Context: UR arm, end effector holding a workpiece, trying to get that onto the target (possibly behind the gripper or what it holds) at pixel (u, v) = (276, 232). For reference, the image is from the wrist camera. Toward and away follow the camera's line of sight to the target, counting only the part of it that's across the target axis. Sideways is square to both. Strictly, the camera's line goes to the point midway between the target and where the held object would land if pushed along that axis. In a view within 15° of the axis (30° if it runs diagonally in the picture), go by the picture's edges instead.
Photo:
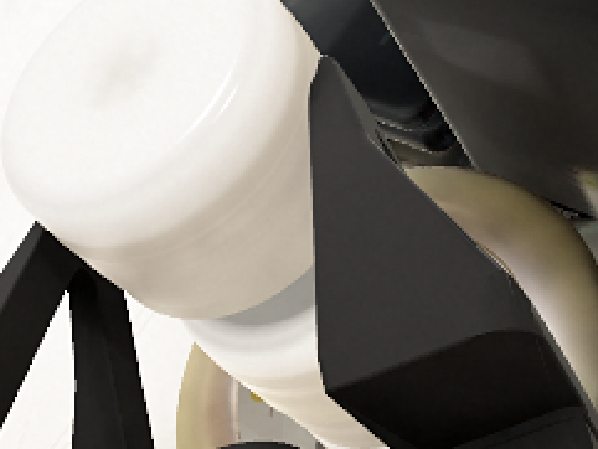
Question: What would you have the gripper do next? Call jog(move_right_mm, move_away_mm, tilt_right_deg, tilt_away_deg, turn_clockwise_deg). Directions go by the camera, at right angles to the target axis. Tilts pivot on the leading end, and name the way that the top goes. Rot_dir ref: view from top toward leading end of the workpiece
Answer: jog(-0.1, 0.2, 0, 3, 0)

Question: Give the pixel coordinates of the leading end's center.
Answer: (229, 183)

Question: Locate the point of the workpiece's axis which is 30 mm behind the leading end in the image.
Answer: (135, 86)

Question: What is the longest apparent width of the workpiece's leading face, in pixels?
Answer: 298 px

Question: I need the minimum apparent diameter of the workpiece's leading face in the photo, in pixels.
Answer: 210 px

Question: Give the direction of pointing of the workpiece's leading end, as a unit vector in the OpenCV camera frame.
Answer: [0.53, 0.56, 0.64]

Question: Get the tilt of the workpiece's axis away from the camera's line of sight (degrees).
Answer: 45.4°

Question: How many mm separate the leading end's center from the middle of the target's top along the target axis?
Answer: 17.7 mm

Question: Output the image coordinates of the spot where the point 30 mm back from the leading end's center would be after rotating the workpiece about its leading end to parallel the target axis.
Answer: (133, 81)

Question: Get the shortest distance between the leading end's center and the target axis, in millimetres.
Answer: 0.2 mm
